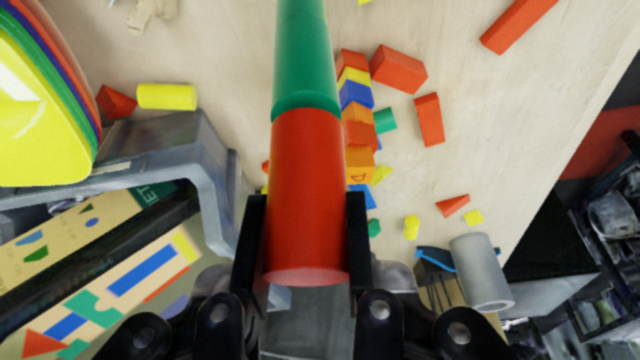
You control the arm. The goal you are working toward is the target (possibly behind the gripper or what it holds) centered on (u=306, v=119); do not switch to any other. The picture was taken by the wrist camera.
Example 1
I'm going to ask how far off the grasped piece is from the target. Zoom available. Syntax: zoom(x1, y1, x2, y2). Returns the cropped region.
zoom(210, 70, 470, 330)
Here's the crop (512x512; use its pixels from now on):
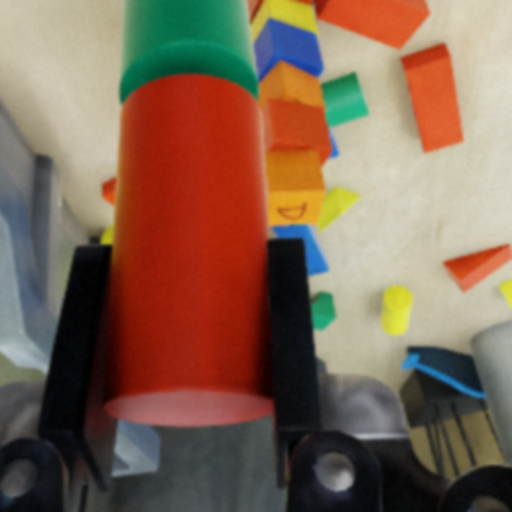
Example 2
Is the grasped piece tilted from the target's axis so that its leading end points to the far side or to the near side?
Near side
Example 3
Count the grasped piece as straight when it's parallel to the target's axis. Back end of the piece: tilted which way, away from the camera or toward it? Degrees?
Away from the camera, 8°
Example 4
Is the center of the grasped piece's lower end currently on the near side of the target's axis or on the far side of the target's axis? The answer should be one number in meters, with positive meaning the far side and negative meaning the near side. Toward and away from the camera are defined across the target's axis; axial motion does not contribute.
0.002
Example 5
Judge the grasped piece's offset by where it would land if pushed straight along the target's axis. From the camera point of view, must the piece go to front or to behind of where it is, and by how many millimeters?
To front, 2 mm
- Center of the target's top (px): (189, 98)
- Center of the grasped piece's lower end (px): (191, 118)
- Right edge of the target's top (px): (260, 94)
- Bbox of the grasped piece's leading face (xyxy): [120, 72, 262, 157]
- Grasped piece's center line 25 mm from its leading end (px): (191, 225)
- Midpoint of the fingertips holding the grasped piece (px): (194, 272)
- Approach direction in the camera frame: [-0.06, -0.81, 0.59]
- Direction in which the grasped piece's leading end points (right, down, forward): [-0.02, -0.88, 0.47]
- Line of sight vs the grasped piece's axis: 54°
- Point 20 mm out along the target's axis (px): (193, 171)
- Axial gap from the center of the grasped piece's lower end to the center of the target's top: 0.004 m
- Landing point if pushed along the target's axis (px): (190, 104)
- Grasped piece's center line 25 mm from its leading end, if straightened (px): (196, 215)
